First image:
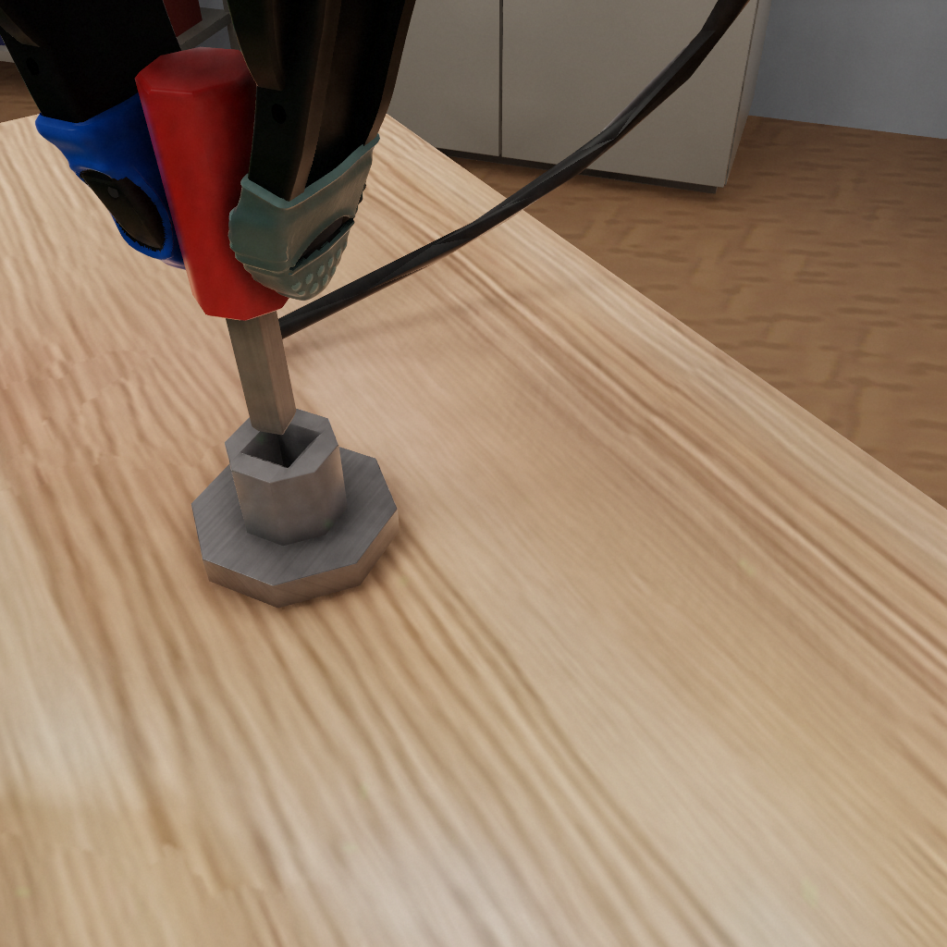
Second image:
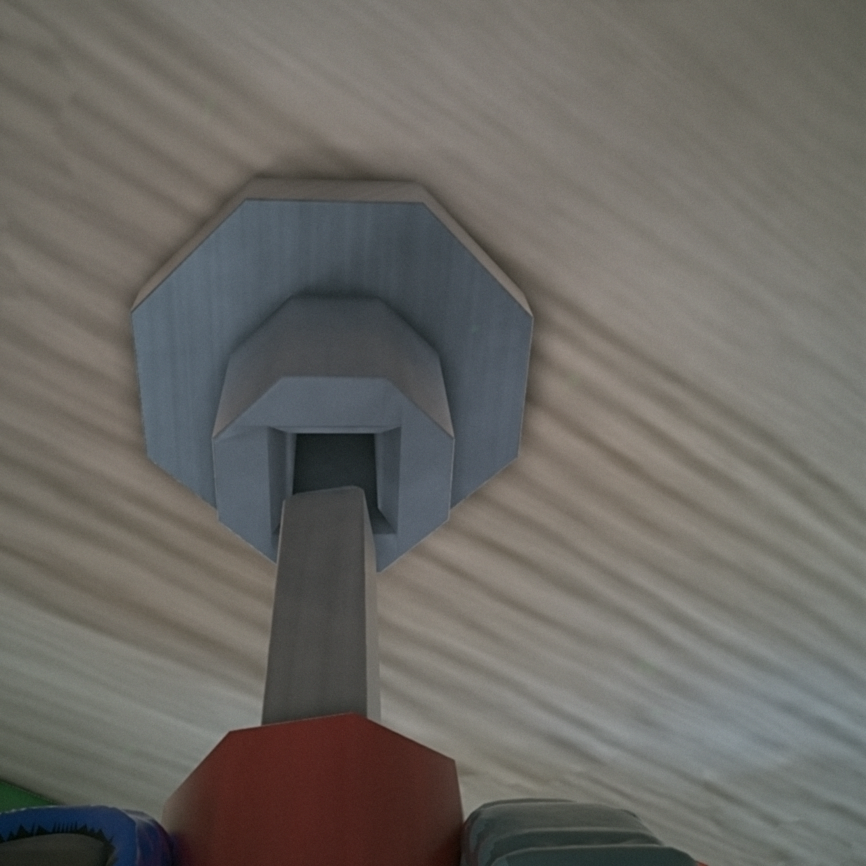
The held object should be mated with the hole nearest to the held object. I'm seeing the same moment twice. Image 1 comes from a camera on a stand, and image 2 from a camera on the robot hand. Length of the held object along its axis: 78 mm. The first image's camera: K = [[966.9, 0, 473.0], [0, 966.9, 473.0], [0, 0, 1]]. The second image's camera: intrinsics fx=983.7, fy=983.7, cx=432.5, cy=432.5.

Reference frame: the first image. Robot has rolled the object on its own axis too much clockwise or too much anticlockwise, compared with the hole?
anticlockwise

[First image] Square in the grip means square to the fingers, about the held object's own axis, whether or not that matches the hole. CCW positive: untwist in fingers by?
-10°

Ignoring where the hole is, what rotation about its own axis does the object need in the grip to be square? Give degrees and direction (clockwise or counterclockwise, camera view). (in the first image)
10° clockwise

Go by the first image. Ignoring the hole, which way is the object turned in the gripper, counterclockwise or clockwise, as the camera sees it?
It's turned counterclockwise in the gripper.
